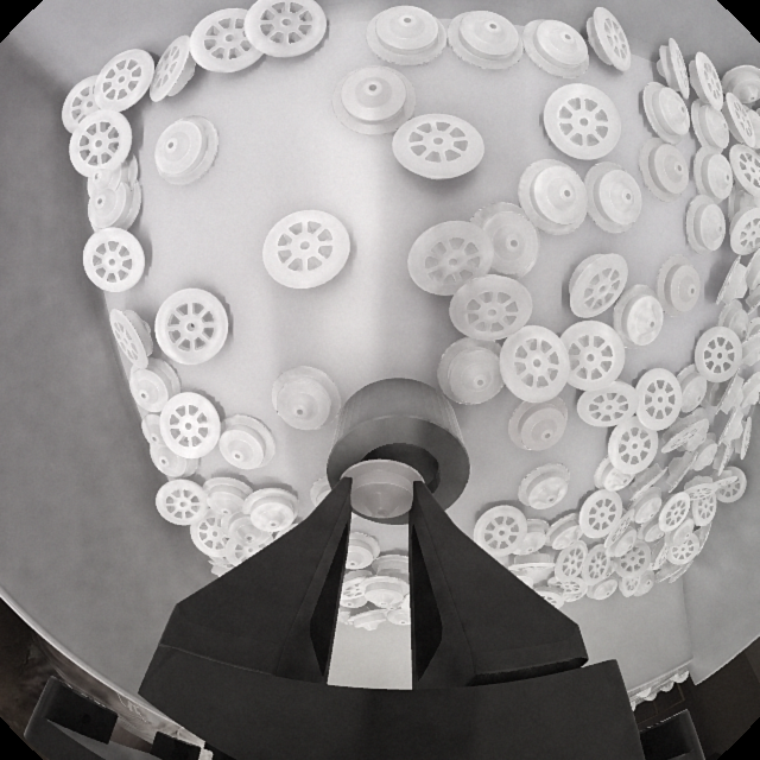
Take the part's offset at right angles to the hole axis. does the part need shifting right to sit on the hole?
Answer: yes

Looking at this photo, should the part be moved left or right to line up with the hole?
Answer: It should be moved right.

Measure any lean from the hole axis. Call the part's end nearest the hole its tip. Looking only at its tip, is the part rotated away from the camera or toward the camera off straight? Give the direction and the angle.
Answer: Toward the camera, 12.3°

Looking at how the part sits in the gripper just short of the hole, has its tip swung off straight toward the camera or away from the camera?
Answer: Its tip has swung 12.3° toward the camera.

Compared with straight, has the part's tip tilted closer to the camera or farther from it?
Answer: Closer to the camera.
